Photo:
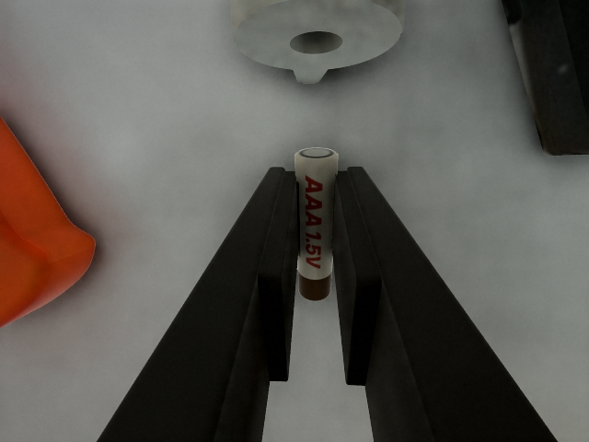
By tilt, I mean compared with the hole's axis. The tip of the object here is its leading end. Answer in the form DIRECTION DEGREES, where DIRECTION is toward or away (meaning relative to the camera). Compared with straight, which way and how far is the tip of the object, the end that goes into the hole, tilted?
toward 18.8

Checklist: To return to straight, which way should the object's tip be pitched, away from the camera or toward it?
The tip should be pitched 18.8° away from the camera.
